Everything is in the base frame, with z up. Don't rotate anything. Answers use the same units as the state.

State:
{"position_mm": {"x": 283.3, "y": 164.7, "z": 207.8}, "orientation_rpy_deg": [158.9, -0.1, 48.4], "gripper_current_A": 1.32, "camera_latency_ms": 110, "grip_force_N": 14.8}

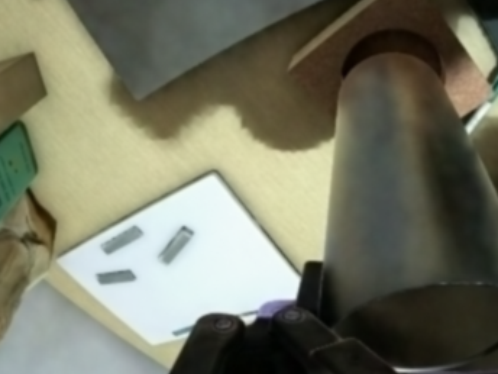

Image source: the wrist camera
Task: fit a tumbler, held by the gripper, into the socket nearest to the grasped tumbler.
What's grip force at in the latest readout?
14.8 N
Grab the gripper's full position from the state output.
{"x": 283.3, "y": 164.7, "z": 207.8}
